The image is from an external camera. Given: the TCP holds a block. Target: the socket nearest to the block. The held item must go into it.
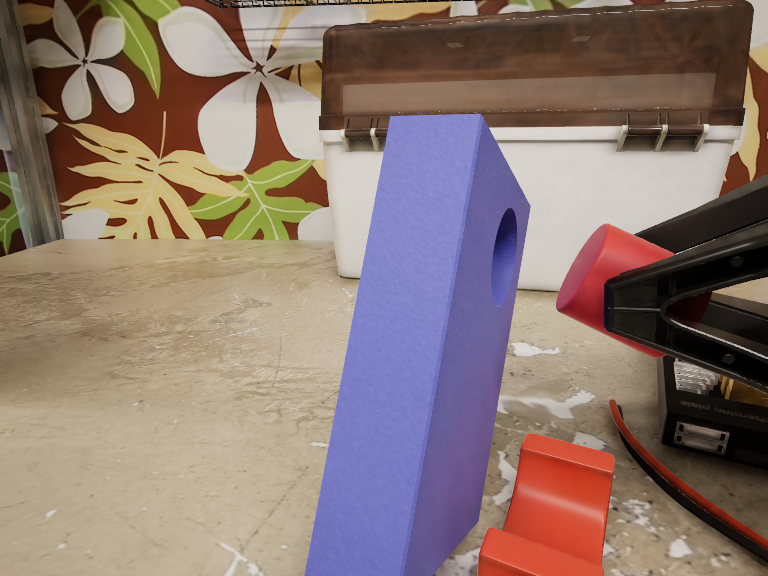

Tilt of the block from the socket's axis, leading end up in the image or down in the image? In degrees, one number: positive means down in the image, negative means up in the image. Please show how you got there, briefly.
Leading end at (579, 267)
30 mm back along its center line: (677, 313)
If it were straight, that would be at (698, 279)
The difference has a component of 36.7 px down in the image
At about 3.58 px/mm, that's 36.7 / 3.58 = 10.3 mm
Its back end leans asin(10.3 / 30) = 20° that way, so its leading end points up in the image
=> -20
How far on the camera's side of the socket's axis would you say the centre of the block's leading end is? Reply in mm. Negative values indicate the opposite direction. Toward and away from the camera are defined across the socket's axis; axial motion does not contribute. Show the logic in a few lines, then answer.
Leading end at (579, 267), socket at (505, 257)
Gap along the axis ≈ 22.5 mm
Pushed straight in, it lands at (504, 258)
Its miss has a component of 0.3 px toward the camera
Scale that way ≈ 0.71 px/mm
Offset = 0.3 / 0.71 = 0.4 mm
=> 0.4
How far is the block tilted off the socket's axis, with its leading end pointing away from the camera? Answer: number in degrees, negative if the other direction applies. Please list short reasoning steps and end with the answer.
If it were straight, the block would be seen about 85° from end-on
It's seen about 101° from end-on
Its back end leans 101 - 85 = 16° away from the camera, so its leading end points toward the camera
=> -16
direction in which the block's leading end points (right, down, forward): [-0.88, -0.45, 0.14]
